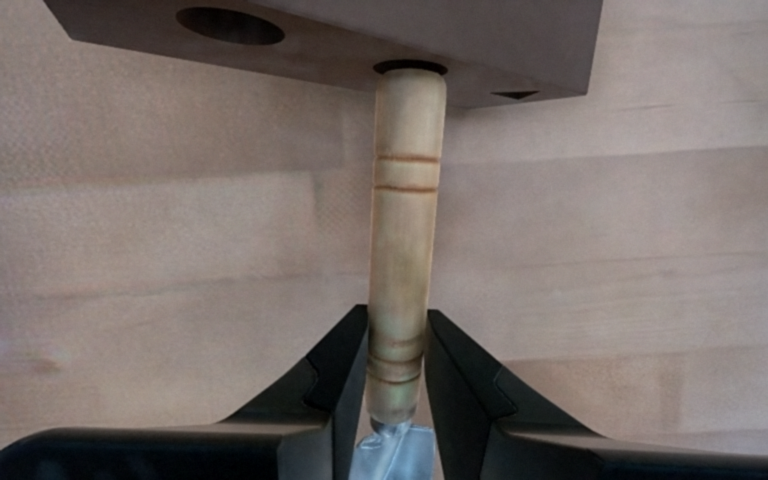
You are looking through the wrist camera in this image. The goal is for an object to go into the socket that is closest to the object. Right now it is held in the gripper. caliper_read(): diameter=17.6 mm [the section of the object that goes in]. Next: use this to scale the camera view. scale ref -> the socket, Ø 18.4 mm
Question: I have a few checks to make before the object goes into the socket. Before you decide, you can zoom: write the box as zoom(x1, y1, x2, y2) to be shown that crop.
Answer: zoom(250, 0, 640, 390)
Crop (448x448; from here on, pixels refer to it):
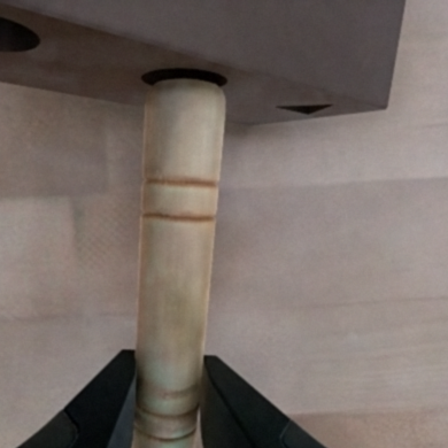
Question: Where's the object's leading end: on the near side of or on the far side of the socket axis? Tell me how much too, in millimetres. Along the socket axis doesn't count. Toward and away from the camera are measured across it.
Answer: 0.0 mm
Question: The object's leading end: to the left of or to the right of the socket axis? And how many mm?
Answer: Right, 0.5 mm
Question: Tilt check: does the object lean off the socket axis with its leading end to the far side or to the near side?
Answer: Near side
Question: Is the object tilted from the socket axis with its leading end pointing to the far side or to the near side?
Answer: Near side
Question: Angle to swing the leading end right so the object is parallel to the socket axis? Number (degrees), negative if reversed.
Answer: +1
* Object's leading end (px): (186, 83)
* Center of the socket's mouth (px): (183, 80)
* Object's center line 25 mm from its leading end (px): (179, 202)
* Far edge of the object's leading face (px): (185, 90)
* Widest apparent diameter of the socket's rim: 87 px
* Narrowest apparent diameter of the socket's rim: 22 px
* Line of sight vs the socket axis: 77°
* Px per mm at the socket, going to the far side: 1.2
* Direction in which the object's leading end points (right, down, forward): [0.04, -0.97, -0.25]
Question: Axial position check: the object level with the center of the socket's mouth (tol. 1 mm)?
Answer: Yes
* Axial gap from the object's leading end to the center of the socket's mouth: 0.5 mm
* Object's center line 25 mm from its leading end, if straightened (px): (178, 202)
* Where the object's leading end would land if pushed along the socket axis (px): (186, 80)
